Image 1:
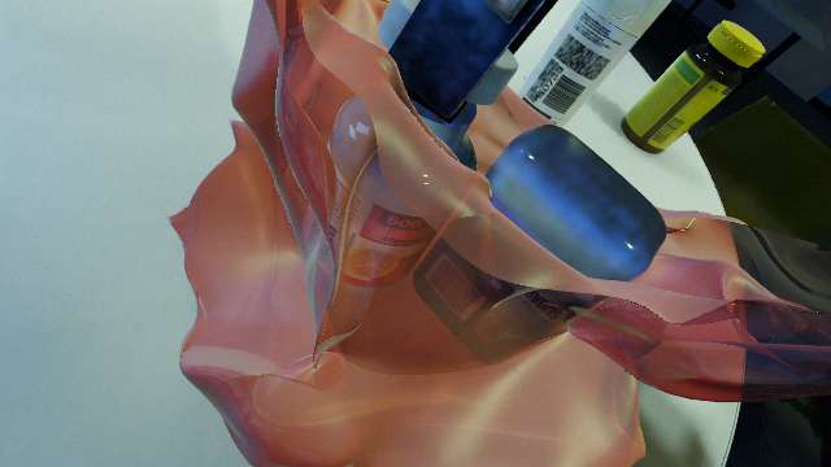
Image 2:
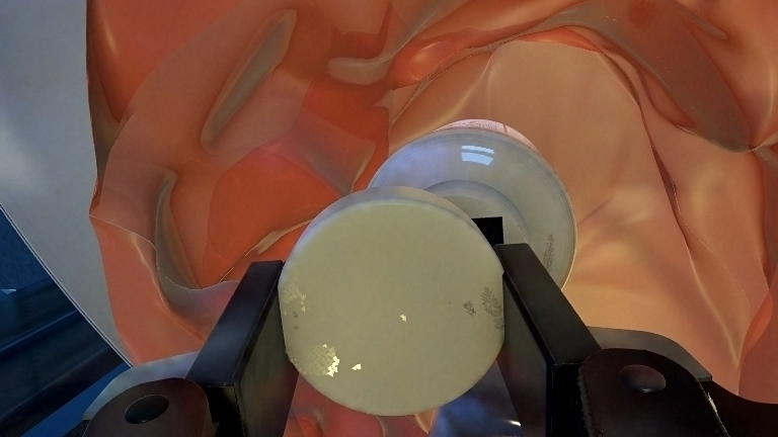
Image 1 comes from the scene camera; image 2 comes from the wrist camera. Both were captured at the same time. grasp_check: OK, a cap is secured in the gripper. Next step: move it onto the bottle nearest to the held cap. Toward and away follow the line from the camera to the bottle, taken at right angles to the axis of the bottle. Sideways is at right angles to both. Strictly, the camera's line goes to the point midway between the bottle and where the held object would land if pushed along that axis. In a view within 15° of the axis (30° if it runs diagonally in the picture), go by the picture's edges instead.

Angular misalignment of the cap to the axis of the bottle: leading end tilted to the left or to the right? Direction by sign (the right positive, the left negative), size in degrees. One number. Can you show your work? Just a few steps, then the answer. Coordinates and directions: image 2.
Leading end at (392, 289)
10 mm back along its center line: (392, 311)
If it were straight, that would be at (380, 310)
The difference has a component of 11.6 px to the right
At about 5.93 px/mm, that's 11.6 / 5.93 = 2.0 mm
Its rear end leans asin(2.0 / 10) = 12° that way, so its leading end points to the left
=> -12
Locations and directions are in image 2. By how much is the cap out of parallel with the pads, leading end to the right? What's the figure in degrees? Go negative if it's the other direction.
0
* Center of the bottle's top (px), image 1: (435, 92)
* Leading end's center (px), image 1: (439, 63)
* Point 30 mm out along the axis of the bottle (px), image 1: (478, 6)
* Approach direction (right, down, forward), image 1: [-0.37, 0.57, 0.73]
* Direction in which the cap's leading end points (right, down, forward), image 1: [-0.47, 0.67, 0.58]
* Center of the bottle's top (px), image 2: (454, 267)
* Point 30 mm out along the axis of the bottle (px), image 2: (438, 328)
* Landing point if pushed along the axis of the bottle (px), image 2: (406, 264)
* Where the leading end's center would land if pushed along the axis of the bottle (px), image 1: (419, 103)
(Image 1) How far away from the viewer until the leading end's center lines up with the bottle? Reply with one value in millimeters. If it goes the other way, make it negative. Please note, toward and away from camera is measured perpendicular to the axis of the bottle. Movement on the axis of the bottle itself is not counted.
10.0
